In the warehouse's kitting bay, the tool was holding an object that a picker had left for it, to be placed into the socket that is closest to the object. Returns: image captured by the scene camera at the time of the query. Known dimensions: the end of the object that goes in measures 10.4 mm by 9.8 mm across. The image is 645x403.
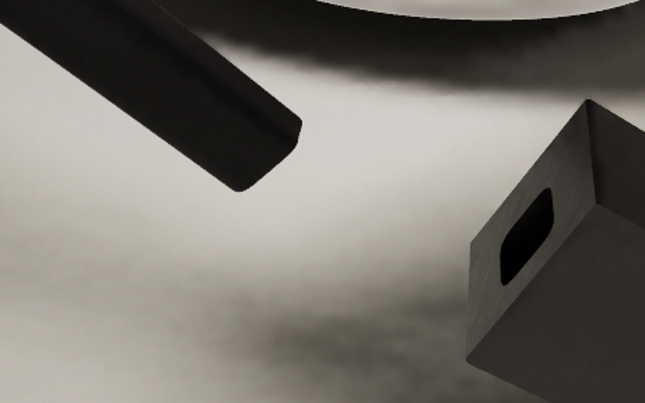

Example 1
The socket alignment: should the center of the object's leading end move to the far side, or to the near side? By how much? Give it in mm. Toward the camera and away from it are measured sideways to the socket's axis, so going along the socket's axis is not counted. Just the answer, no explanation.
far side, 1.2 mm

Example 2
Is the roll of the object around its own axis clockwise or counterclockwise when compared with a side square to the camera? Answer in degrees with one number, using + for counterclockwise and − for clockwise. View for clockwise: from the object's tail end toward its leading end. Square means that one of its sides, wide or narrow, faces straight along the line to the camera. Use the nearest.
-26.5

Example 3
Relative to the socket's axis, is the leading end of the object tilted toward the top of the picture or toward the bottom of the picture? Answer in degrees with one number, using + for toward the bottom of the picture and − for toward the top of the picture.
10.5

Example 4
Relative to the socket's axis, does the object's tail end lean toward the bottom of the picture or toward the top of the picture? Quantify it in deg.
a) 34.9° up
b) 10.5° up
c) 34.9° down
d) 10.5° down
b

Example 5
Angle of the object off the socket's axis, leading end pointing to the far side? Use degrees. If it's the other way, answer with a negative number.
2.5

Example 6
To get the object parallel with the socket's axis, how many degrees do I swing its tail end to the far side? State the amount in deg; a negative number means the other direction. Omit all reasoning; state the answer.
2.5
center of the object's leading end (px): (274, 160)
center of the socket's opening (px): (526, 235)
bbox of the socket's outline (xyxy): [500, 187, 554, 285]
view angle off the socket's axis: 70.7°
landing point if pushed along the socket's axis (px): (506, 279)
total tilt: 10.8°
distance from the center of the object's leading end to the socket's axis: 6.0 mm
